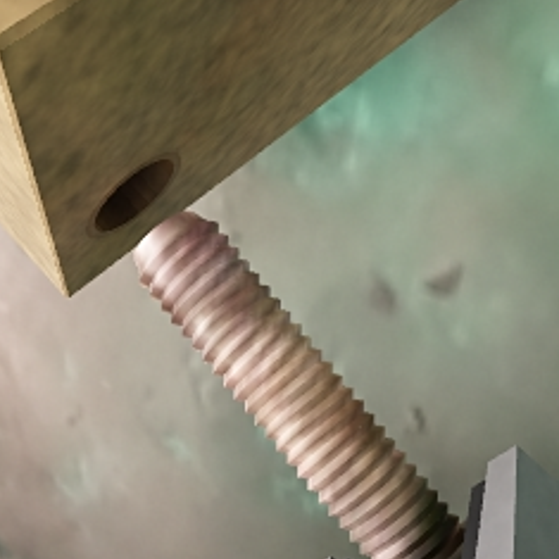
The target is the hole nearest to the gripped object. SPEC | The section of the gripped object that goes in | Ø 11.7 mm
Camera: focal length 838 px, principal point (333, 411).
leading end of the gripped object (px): (164, 235)
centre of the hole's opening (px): (134, 196)
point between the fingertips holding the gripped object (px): (441, 551)
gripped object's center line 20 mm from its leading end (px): (271, 366)
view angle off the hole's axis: 72°
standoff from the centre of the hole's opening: 6.8 mm
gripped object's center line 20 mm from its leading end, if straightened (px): (276, 361)
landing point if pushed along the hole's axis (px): (125, 193)
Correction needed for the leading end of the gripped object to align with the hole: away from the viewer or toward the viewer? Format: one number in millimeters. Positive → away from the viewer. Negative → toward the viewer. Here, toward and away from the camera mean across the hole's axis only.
3.1
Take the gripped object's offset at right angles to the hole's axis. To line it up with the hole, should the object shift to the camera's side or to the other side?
the other side
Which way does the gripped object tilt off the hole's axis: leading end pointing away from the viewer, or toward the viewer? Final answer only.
away
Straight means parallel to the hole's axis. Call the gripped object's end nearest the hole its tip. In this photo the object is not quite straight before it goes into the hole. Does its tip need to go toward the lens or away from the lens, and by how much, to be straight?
Toward the lens, 2°
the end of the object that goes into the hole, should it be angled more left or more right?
left
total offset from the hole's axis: 3.1 mm
